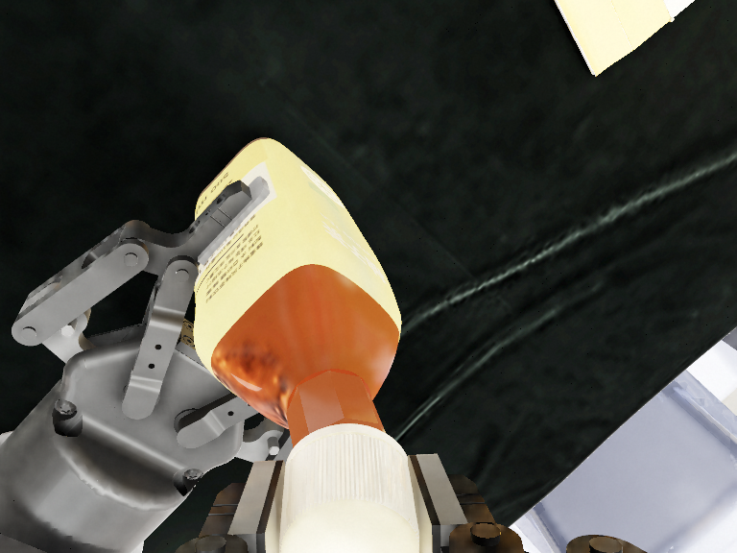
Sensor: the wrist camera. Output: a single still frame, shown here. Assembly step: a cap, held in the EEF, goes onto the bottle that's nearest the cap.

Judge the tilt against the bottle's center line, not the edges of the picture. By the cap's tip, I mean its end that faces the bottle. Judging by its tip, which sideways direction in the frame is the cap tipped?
Right
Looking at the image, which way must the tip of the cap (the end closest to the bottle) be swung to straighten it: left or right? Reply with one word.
left
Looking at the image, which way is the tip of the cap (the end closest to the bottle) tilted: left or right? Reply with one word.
right
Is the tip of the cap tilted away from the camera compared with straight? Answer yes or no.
yes
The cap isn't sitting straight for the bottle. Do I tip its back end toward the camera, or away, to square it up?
Away
